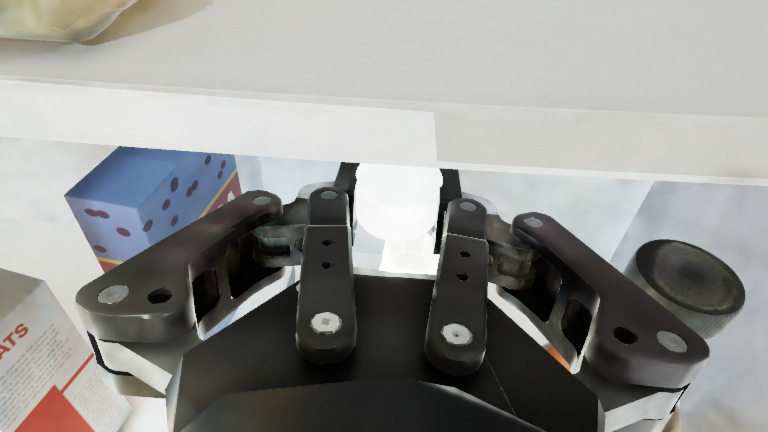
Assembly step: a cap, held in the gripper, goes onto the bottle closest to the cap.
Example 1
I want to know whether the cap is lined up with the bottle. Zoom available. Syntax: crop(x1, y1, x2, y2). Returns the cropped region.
crop(280, 130, 450, 300)
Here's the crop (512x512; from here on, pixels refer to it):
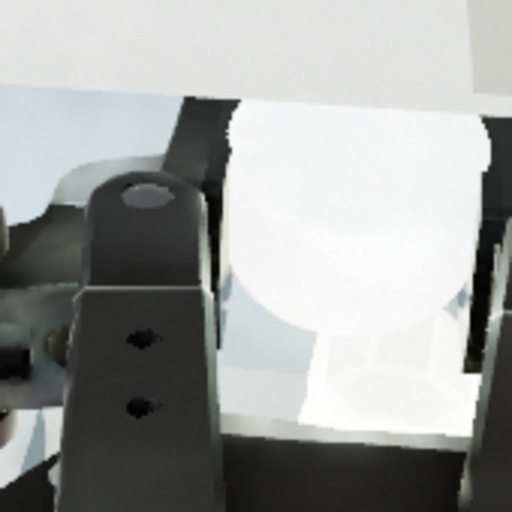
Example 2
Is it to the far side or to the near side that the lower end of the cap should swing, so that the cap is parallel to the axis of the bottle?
near side
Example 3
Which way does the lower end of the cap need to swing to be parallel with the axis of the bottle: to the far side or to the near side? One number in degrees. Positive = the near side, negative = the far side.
7
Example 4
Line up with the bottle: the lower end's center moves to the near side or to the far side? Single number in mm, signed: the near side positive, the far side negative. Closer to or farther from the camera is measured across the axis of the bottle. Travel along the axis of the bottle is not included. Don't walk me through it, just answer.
-3.1
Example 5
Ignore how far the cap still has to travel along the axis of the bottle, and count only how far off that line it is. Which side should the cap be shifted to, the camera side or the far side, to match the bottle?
The far side, 3.1 mm.
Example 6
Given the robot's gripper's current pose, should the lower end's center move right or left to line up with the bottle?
right
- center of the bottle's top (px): (400,363)
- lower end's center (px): (349,237)
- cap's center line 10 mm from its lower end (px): (355,180)
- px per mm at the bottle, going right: 7.5
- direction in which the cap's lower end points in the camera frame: [-0.05, 0.65, 0.76]
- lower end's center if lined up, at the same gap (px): (419,230)
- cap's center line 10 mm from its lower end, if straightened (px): (356,173)
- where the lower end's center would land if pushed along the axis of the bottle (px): (335,372)
